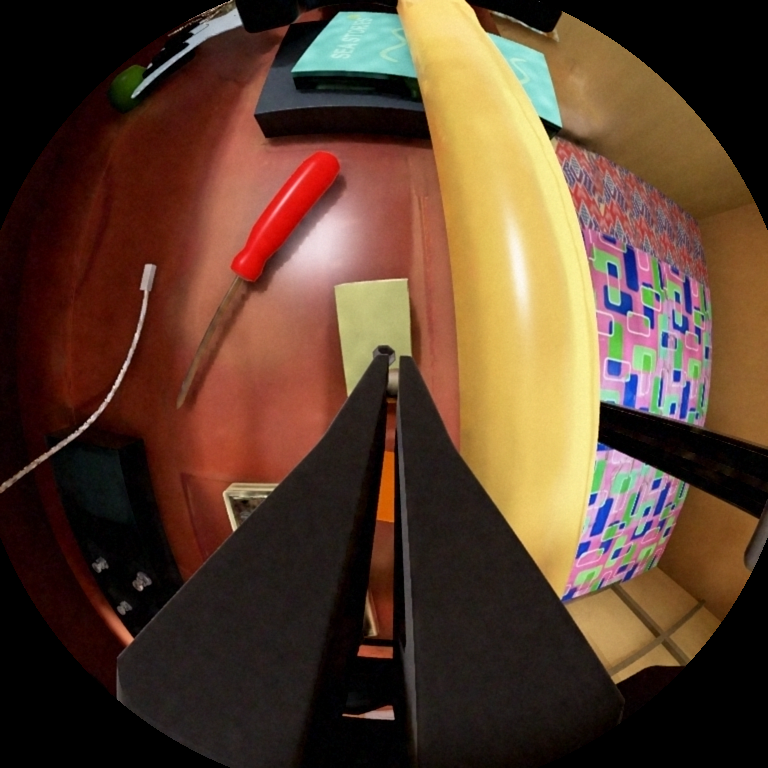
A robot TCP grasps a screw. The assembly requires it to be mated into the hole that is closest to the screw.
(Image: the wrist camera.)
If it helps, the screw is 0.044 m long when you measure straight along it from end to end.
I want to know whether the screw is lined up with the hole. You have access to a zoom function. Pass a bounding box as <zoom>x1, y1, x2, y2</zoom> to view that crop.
<zoom>290, 320, 440, 470</zoom>
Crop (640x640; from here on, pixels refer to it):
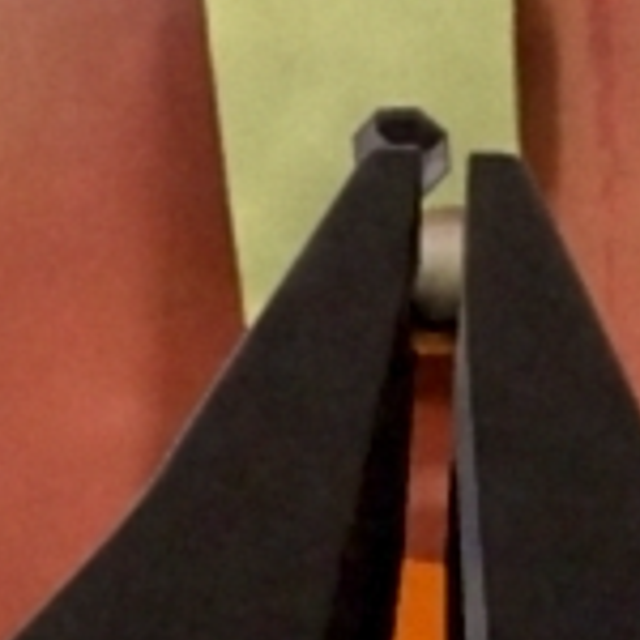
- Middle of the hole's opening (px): [401, 153]
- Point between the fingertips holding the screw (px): [442, 218]
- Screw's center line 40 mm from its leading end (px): [434, 315]
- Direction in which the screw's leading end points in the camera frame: [0.05, -0.11, 0.99]
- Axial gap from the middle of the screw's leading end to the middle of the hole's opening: 29.9 mm
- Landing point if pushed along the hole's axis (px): [461, 146]
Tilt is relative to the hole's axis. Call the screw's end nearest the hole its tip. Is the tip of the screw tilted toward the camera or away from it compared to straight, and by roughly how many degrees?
Away from the camera, 17°
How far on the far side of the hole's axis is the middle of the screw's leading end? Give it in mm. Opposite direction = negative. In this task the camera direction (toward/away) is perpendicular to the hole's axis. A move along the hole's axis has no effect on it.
-2.4
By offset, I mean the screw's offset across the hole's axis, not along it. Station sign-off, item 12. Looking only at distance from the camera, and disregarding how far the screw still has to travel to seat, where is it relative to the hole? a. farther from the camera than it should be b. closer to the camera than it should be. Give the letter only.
b
